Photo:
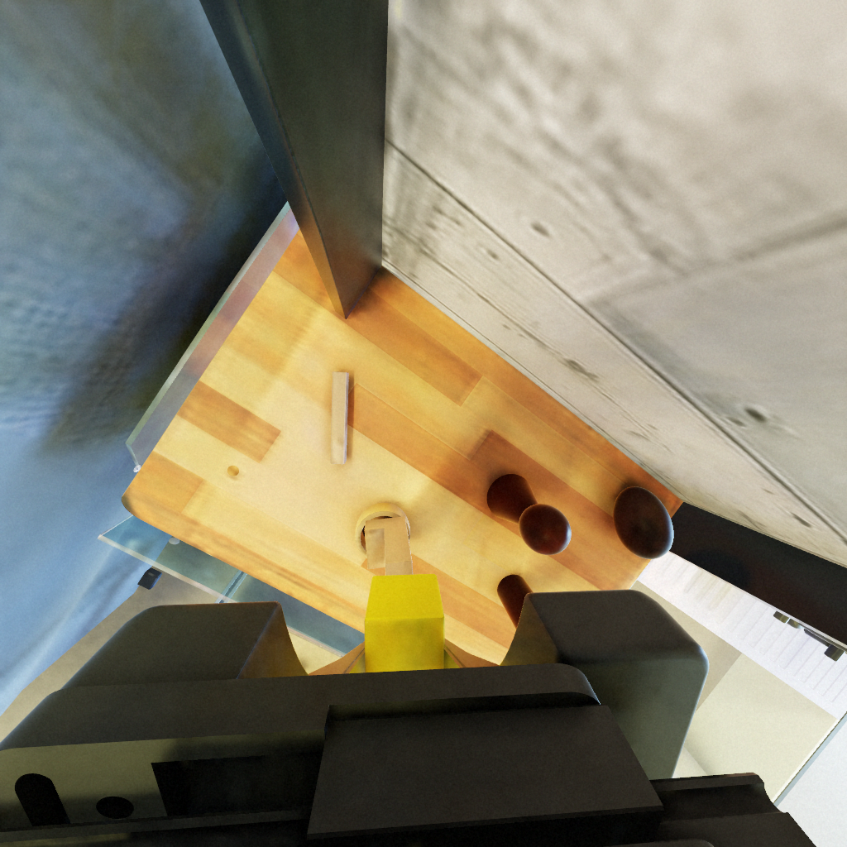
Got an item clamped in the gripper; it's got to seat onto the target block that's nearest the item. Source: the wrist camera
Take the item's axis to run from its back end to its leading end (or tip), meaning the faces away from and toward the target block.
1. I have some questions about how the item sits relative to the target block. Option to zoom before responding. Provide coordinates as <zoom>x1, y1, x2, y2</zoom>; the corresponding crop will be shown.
<zoom>280, 550, 480, 750</zoom>
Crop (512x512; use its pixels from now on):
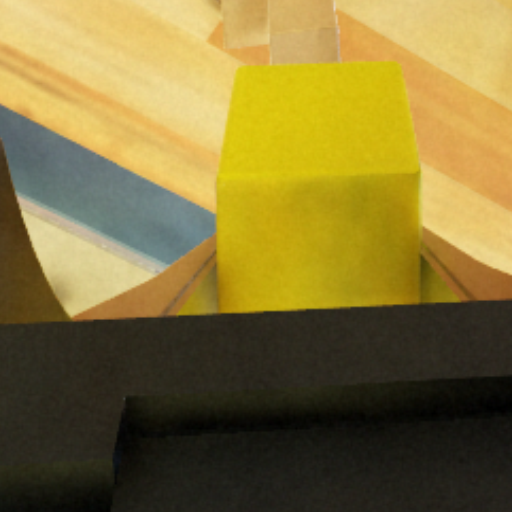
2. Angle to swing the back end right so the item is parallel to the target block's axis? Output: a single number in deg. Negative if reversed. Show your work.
Leading end at (318, 221)
10 mm back along its center line: (319, 267)
If it were straight, that would be at (323, 270)
The difference has a component of 3.8 px left
At about 6.16 px/mm, that's 3.8 / 6.16 = 0.6 mm
Its back end leans asin(0.6 / 10) = 3° that way, so its leading end points right
=> 3
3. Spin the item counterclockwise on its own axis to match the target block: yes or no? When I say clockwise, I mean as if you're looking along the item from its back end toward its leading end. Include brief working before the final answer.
Across its leading end, its midline runs from (236, 225) to (400, 217)
Matched to the target block, that would run from (236, 231) to (400, 211)
So it's rolled about 4° clockwise
=> yes
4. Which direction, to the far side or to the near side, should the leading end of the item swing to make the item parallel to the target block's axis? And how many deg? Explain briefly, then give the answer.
Leading end at (318, 221)
10 mm back along its center line: (319, 267)
If it were straight, that would be at (323, 270)
The difference has a component of 3.6 px to the near side
At about 5.32 px/mm, that's 3.6 / 5.32 = 0.7 mm
Its back end leans asin(0.7 / 10) = 4° that way, so its leading end points to the far side
=> near side, 4 degrees
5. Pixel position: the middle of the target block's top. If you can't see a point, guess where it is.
(306, 91)
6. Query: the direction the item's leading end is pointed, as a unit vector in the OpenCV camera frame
[-0.06, -0.08, 0.99]
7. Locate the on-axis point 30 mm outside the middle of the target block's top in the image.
(315, 197)
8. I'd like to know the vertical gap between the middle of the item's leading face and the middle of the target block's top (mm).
35.6 mm
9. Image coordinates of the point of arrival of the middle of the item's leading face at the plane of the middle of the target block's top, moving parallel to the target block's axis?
(307, 90)
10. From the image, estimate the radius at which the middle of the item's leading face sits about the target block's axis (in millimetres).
0.3 mm
